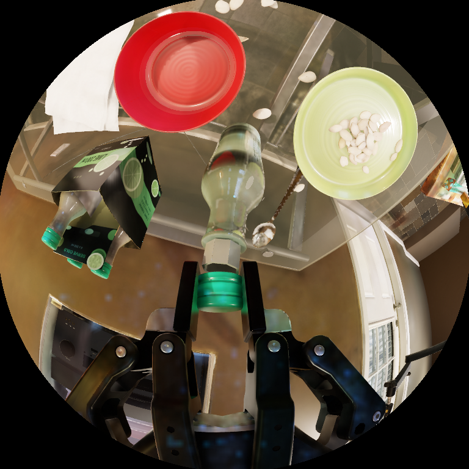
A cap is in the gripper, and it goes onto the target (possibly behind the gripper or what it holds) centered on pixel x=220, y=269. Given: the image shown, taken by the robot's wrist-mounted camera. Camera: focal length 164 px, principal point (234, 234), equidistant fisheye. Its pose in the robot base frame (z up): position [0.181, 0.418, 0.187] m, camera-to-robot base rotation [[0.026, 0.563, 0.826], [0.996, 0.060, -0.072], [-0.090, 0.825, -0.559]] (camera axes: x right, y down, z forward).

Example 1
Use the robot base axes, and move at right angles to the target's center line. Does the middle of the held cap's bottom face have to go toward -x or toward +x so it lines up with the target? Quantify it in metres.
0.005 m -x
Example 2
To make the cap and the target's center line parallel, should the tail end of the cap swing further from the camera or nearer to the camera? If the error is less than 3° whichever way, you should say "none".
none
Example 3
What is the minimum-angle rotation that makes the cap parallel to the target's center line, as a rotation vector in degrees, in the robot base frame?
[7, 0, 0]
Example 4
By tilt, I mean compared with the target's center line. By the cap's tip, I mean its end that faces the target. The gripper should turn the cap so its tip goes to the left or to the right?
So the tip goes to the right.
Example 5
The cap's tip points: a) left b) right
a
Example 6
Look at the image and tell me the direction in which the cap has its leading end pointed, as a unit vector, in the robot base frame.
[0.01, -0.13, -0.99]
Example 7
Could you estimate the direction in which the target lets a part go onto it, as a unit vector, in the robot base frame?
[0.00, 0.00, -1.00]
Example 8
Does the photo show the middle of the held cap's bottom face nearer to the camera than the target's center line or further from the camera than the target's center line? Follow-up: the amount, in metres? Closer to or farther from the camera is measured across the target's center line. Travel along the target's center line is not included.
0.005 m further
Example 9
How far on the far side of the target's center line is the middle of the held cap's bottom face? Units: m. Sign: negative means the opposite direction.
0.005
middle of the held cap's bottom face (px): (219, 279)
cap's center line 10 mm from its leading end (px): (219, 297)
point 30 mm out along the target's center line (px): (213, 327)
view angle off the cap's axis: 71°
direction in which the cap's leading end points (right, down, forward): [-0.04, -0.82, 0.57]
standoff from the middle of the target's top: 0.004 m
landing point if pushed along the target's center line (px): (220, 273)
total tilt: 8°
